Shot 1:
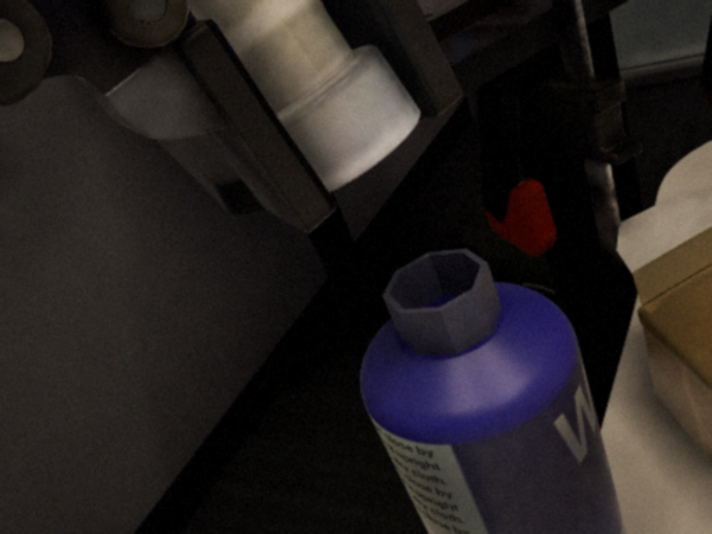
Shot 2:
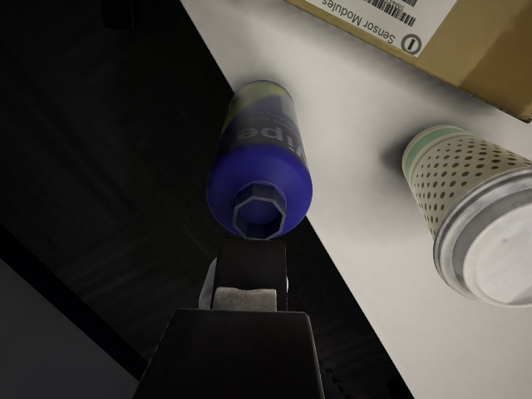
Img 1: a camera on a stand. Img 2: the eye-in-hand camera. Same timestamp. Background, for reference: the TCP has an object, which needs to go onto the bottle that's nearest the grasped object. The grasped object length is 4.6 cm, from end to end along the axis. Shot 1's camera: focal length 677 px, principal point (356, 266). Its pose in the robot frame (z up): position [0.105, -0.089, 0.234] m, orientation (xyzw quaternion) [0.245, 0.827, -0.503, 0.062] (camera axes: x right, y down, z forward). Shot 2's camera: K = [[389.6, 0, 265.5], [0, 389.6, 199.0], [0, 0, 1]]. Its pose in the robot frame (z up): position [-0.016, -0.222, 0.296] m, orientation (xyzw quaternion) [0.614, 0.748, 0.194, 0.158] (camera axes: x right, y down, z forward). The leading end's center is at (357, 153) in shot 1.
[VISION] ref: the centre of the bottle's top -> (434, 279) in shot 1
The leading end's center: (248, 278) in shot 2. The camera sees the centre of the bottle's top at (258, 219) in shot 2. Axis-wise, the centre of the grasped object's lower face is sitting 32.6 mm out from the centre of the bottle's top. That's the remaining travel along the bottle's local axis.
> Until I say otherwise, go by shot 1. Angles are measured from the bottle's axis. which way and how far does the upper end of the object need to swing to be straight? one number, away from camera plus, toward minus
-5°
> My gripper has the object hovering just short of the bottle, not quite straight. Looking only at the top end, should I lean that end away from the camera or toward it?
Toward the camera.
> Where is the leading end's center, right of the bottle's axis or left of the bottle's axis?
left
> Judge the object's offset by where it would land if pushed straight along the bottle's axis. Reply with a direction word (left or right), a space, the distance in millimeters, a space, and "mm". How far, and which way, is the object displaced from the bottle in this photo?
left 5.5 mm
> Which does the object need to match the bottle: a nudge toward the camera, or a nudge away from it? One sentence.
It needs a nudge toward the camera.
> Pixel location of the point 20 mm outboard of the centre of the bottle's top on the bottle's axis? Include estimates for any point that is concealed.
(405, 200)
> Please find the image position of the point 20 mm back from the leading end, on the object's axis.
(296, 65)
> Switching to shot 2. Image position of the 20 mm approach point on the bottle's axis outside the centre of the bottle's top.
(258, 247)
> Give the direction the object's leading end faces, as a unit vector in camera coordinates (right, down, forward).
[0.18, -0.61, 0.77]
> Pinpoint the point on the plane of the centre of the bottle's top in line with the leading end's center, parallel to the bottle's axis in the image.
(251, 228)
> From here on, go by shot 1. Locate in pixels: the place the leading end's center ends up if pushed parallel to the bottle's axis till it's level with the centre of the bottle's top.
(409, 286)
